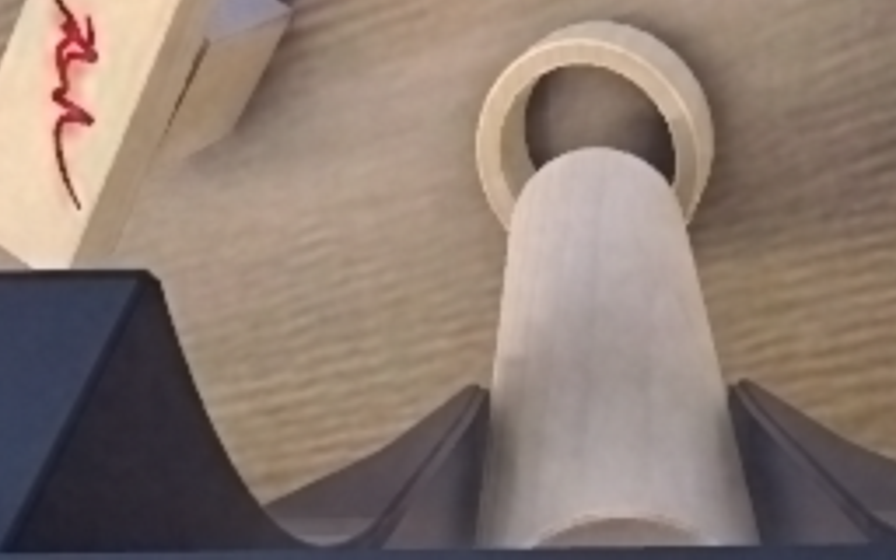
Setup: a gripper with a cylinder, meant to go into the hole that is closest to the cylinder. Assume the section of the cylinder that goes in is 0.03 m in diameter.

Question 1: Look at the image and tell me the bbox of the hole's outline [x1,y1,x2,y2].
[497, 63, 676, 252]
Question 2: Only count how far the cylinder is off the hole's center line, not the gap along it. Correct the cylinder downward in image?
No
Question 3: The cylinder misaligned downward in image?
Yes
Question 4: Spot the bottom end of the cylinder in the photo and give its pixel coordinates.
[597, 235]
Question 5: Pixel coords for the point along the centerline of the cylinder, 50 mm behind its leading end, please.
[607, 410]
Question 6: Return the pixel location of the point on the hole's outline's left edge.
[496, 148]
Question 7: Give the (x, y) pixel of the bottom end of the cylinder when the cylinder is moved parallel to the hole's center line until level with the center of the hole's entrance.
[610, 214]
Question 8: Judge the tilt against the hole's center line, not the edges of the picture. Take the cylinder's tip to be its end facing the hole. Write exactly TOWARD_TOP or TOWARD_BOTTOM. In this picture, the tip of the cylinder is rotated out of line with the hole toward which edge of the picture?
TOWARD_TOP
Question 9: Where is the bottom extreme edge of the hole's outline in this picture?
[584, 251]
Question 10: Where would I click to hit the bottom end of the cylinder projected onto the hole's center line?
[570, 174]
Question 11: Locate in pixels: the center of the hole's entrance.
[584, 156]
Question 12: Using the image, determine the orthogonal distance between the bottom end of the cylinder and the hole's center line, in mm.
10.8 mm
